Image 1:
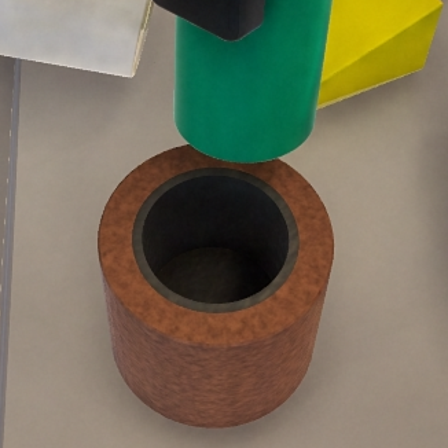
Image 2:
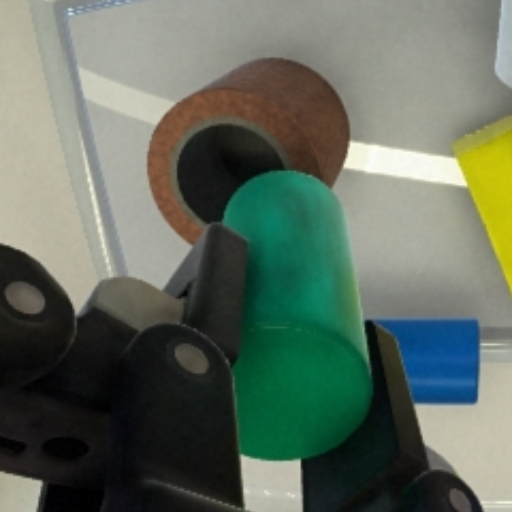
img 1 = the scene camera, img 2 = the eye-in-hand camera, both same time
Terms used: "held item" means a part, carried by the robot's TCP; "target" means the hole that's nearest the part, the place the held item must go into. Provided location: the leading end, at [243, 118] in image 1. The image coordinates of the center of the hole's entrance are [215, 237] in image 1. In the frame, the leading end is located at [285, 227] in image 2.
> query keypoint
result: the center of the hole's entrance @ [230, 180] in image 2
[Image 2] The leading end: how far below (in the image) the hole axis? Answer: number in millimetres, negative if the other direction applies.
3.6
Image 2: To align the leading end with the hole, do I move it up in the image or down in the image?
up
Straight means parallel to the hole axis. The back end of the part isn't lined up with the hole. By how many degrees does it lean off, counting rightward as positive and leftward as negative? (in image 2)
+14.1°
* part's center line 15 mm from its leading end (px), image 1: [248, 59]
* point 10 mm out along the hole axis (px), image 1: [215, 212]
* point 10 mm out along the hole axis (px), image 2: [217, 194]
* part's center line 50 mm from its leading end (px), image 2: [284, 357]
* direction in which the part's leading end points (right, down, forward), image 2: [0.01, -0.40, 0.91]
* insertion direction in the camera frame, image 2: [0.26, -0.39, 0.88]
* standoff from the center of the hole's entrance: 16.6 mm
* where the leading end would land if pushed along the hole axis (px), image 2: [301, 200]
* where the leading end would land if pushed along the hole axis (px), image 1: [240, 163]
